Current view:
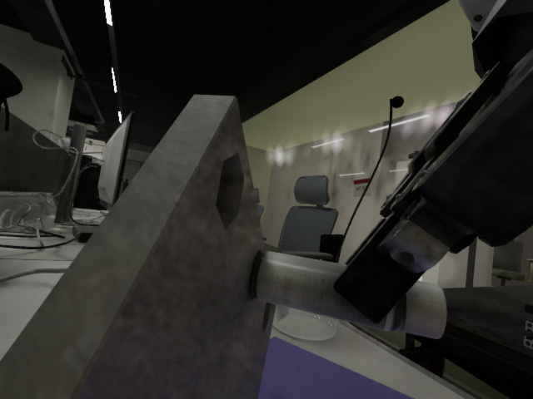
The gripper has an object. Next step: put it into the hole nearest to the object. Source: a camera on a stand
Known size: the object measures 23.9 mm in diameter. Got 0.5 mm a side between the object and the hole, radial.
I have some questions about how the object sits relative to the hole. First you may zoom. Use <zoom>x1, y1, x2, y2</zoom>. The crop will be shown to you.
<zoom>190, 129, 460, 399</zoom>
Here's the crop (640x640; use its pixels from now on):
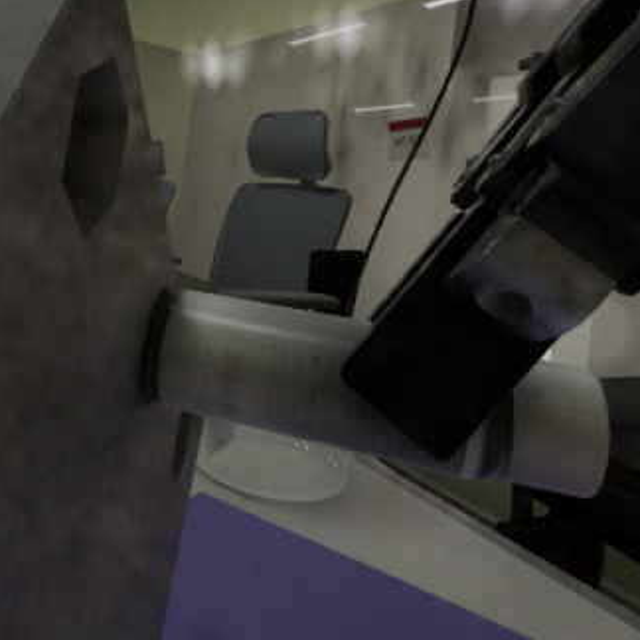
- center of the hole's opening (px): x=156, y=345
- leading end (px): x=165, y=344
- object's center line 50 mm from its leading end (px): x=418, y=397
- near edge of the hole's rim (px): x=143, y=343
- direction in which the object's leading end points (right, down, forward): [-0.94, -0.11, 0.32]
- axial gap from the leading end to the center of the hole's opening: 2 mm
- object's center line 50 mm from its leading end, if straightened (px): x=414, y=389
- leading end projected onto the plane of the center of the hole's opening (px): x=157, y=342
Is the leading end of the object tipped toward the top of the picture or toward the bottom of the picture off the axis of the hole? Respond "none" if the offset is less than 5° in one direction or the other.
none
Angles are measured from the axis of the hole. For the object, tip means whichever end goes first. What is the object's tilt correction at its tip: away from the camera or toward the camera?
The tip needs 6° toward the camera.
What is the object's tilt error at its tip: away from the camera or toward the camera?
The tip is off by 6° away from the camera.
